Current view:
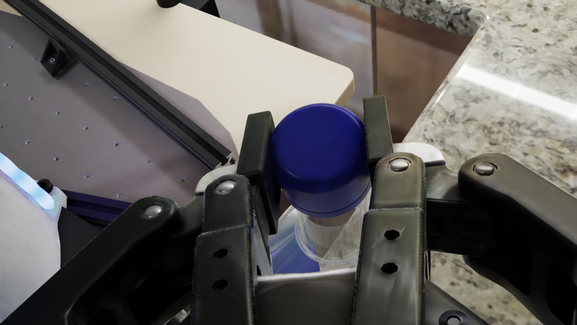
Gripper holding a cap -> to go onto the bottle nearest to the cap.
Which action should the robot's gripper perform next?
Tilt the cap's tail end 3 degrees right and 5 degrees to the far side, pivoting on its lower end. Then push it straight on.

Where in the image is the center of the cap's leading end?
(326, 175)

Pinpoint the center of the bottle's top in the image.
(331, 198)

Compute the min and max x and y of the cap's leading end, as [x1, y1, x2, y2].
[281, 136, 372, 218]

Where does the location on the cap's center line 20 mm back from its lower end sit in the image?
(317, 145)

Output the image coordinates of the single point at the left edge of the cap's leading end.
(281, 184)

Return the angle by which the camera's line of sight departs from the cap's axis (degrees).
28 degrees

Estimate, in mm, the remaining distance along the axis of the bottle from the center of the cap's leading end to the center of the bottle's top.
14 mm

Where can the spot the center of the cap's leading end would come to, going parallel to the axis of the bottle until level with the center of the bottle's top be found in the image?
(330, 198)

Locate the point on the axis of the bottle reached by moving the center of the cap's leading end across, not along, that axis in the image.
(327, 176)
